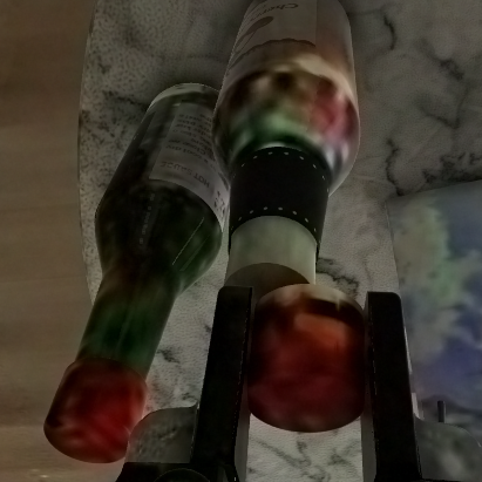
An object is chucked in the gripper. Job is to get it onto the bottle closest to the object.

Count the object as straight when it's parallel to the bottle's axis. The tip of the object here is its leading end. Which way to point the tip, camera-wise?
Away from the camera.
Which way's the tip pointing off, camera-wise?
Toward the camera.
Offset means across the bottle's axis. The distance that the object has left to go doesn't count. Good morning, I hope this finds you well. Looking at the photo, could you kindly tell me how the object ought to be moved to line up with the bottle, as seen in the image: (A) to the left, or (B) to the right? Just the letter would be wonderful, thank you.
A
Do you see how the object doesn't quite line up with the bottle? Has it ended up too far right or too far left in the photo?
It's ended up too far right.
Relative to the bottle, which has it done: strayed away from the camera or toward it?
toward
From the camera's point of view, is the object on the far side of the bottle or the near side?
The near side
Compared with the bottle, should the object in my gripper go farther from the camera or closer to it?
It should go farther from the camera.
